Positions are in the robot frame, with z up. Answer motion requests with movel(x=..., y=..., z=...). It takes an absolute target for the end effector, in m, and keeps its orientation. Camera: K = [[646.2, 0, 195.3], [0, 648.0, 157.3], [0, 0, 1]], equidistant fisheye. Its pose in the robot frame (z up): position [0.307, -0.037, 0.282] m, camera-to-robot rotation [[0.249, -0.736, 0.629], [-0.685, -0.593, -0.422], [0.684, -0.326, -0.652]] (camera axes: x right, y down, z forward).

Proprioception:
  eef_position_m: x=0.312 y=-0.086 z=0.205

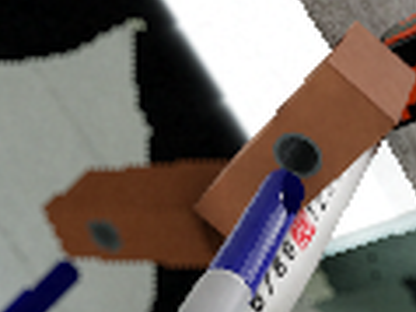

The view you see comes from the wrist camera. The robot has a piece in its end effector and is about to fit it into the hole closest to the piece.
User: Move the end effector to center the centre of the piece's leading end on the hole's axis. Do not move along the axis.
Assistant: movel(x=0.312, y=-0.086, z=0.201)
